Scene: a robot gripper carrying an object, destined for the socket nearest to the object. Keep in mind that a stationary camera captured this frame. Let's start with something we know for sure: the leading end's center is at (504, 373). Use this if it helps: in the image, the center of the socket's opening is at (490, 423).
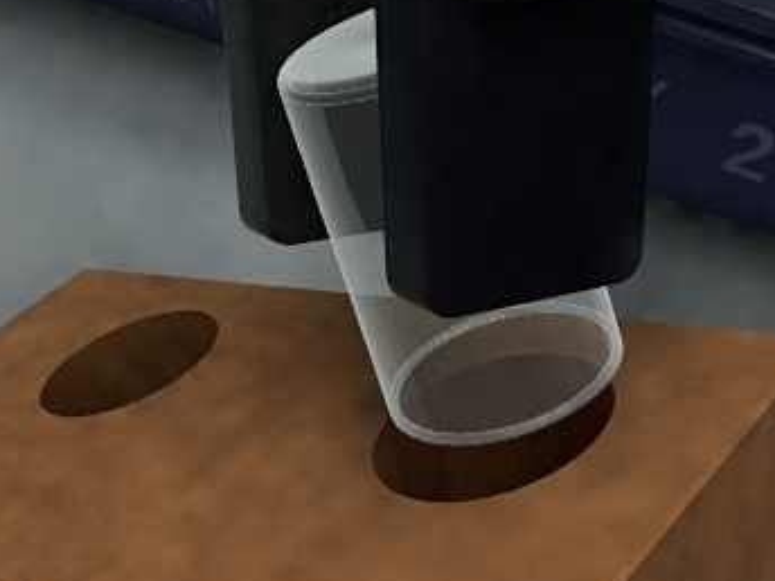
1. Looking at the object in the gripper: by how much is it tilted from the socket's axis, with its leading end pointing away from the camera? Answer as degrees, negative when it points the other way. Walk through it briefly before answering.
If it were straight, the object would be seen about 61° from end-on
It's seen about 61° from end-on
Its back end leans 61 - 61 = 0°
Final answer: 0

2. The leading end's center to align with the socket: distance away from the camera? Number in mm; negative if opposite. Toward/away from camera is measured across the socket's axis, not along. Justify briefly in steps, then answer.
Leading end at (504, 373), socket at (490, 423)
Gap along the axis ≈ 2.2 mm
Pushed straight in, it lands at (509, 391)
Its miss has a component of 23.7 px away from the camera
Scale that way ≈ 5.11 px/mm
Offset = 23.7 / 5.11 = 4.6 mm
Final answer: -4.6

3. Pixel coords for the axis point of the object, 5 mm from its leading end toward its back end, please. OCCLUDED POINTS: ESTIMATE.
(490, 331)

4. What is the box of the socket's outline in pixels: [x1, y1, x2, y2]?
[372, 354, 615, 502]

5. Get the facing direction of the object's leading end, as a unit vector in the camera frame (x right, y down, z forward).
[0.29, 0.76, 0.59]
